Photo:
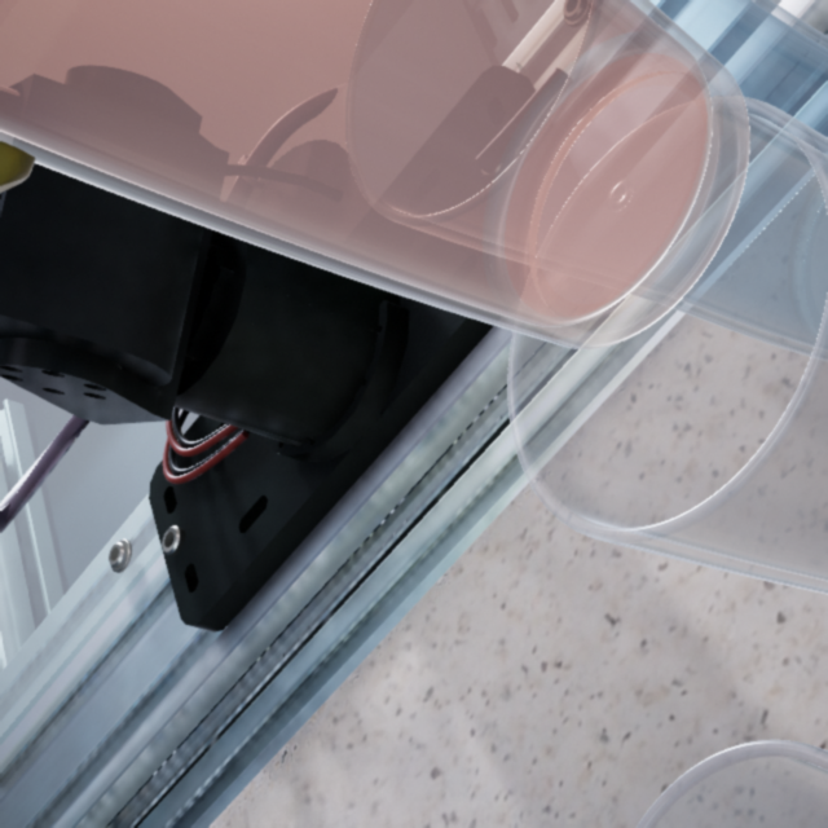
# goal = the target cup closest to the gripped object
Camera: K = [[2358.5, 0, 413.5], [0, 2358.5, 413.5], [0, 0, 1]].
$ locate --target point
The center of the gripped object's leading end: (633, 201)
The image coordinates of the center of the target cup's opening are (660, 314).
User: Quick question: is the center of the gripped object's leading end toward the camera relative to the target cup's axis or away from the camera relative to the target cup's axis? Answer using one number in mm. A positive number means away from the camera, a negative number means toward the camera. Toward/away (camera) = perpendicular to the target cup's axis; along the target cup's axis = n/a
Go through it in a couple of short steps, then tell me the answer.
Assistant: Leading end at (633, 201), target cup at (660, 314)
Gap along the axis ≈ 4.6 mm
Pushed straight in, it lands at (651, 209)
Its miss has a component of 50.9 px away from the camera
Scale that way ≈ 3.52 px/mm
Offset = 50.9 / 3.52 = 14.5 mm
Answer: +14.5
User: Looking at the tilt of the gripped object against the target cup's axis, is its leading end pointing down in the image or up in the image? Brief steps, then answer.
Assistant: Leading end at (633, 201)
50 mm back along its center line: (427, 86)
If it were straight, that would be at (422, 106)
The difference has a component of 19.9 px up in the image
At about 5.94 px/mm, that's 19.9 / 5.94 = 3.4 mm
Its back end leans asin(3.4 / 50) = 4° that way, so its leading end points down in the image
Answer: down
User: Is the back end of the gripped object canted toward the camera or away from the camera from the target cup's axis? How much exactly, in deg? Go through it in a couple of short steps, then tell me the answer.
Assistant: Leading end at (633, 201)
50 mm back along its center line: (427, 86)
If it were straight, that would be at (422, 106)
The difference has a component of 4.1 px away from the camera
At about 3.19 px/mm, that's 4.1 / 3.19 = 1.3 mm
Its back end leans asin(1.3 / 50) = 1° that way, so its leading end points toward the camera
Answer: away, 1°
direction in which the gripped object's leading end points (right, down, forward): [0.75, 0.34, 0.56]
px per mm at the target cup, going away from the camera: 3.6
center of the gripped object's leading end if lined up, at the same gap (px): (642, 306)
